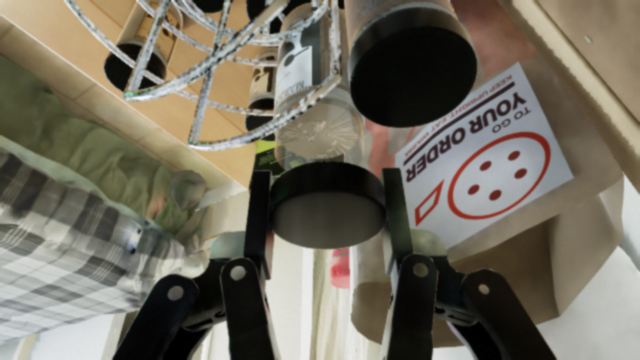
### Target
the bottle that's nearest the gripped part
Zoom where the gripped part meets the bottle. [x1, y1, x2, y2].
[230, 60, 430, 260]
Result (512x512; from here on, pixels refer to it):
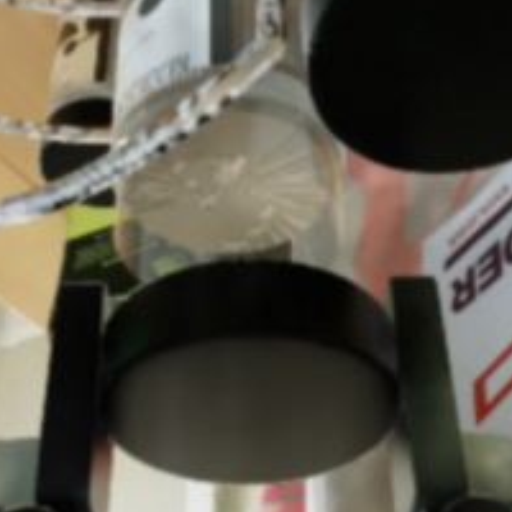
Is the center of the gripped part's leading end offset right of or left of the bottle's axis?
right
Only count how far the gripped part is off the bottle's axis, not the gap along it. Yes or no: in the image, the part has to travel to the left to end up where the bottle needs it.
Yes
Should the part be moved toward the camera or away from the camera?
away from the camera
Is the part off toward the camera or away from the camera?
toward the camera
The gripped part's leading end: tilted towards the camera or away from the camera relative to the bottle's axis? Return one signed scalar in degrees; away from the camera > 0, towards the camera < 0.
0
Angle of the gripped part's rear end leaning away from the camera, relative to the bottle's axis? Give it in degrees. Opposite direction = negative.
0
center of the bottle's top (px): [228, 188]
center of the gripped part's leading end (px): [248, 350]
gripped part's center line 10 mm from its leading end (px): [249, 405]
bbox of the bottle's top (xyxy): [125, 111, 331, 254]
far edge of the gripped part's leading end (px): [248, 423]
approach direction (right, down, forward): [-0.01, -0.81, 0.59]
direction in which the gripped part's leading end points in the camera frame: [-0.01, -0.80, 0.60]
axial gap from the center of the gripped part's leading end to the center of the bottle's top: 36.7 mm
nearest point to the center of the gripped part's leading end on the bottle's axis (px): [231, 360]
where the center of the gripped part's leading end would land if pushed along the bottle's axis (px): [243, 177]
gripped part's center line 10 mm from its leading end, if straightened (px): [249, 405]
